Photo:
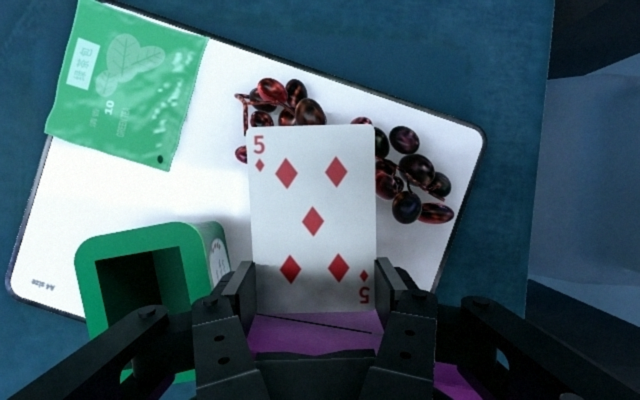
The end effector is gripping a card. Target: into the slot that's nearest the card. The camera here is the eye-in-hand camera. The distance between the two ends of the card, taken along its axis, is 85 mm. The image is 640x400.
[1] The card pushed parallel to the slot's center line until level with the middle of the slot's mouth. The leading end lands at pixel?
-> x=313, y=329
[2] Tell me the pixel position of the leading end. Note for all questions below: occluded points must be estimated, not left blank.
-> x=316, y=312
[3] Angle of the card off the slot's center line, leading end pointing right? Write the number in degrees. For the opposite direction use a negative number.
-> 11
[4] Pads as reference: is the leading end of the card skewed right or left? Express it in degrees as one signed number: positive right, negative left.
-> 0
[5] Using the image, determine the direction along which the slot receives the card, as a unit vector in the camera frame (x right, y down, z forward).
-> [-0.17, 0.98, 0.05]
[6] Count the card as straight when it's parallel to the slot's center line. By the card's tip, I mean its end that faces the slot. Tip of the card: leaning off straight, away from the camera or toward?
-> Away
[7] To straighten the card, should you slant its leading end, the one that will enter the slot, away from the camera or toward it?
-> toward
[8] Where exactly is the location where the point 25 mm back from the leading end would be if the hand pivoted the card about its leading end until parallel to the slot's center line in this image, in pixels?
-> x=325, y=259
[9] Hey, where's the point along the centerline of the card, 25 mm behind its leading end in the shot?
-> x=314, y=259
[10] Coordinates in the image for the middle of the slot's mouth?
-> x=314, y=323
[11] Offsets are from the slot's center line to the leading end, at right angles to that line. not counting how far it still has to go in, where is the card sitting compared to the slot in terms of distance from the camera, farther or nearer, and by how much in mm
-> nearer, 7 mm
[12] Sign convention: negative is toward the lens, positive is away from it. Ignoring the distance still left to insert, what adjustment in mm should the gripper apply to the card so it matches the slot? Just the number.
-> 7
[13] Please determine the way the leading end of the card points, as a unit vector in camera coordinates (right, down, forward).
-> [0.03, 0.99, 0.11]
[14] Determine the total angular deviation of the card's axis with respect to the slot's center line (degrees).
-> 12°
